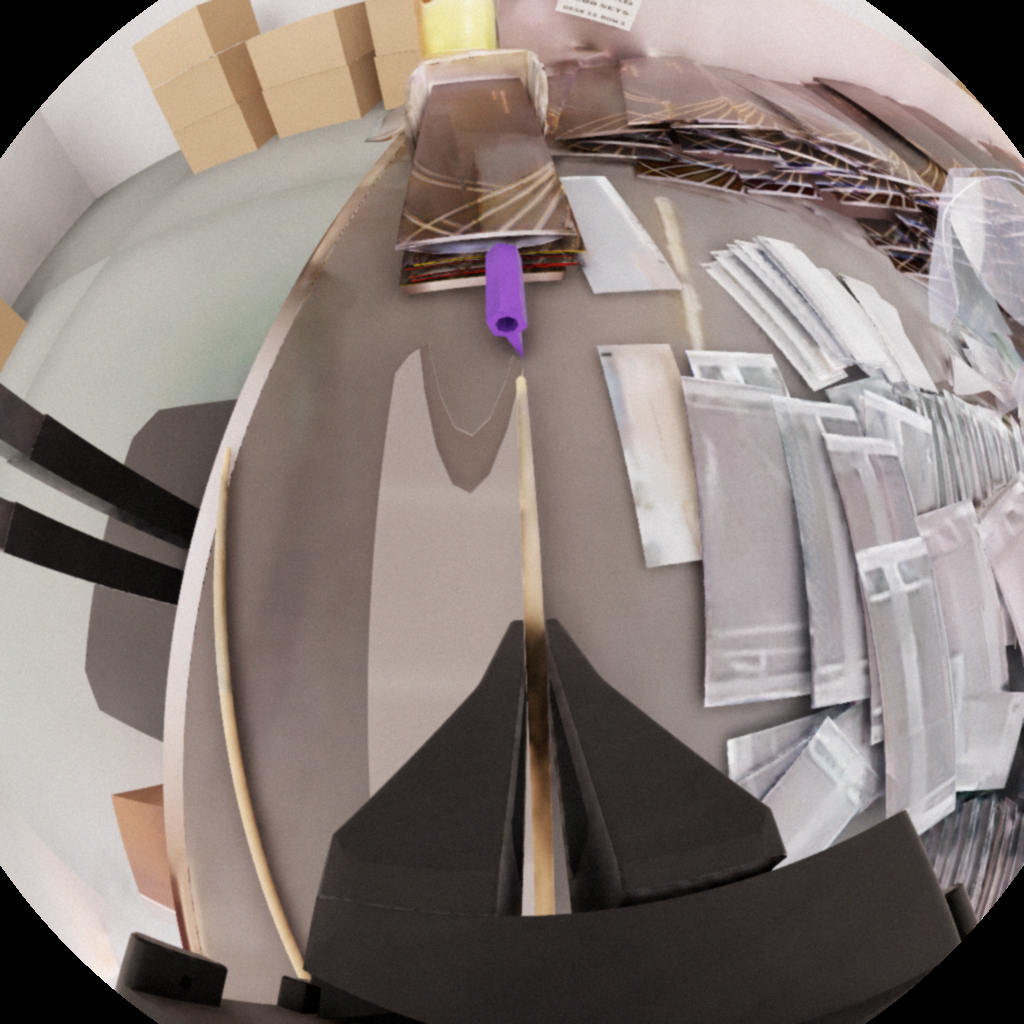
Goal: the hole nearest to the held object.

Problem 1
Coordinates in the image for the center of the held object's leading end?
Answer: (520, 377)

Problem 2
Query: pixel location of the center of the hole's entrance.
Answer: (507, 324)

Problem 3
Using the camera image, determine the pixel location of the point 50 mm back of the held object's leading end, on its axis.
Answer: (528, 509)

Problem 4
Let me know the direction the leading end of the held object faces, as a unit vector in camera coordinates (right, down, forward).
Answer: [-0.03, -0.91, 0.41]

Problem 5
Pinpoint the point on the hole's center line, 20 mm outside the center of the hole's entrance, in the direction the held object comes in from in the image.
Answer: (508, 365)

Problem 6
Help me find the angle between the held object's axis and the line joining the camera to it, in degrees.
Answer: 48°

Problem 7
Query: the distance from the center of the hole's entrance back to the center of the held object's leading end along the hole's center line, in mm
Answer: 24.7 mm

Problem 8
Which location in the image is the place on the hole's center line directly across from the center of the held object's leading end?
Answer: (509, 375)

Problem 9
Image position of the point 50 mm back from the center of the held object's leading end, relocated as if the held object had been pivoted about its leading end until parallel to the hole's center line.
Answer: (529, 515)

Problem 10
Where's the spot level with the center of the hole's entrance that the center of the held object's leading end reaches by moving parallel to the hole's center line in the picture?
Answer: (517, 326)

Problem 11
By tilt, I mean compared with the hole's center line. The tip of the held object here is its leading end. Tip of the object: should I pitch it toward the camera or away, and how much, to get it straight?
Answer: Toward, 5°

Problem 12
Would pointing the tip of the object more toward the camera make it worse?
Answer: No

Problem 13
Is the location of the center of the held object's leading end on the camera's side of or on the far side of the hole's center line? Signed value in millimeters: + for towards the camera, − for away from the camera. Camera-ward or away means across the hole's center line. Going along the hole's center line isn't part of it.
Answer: -1.6

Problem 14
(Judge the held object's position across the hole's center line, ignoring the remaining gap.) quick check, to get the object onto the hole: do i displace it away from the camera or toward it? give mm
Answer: toward the camera, 1.6 mm
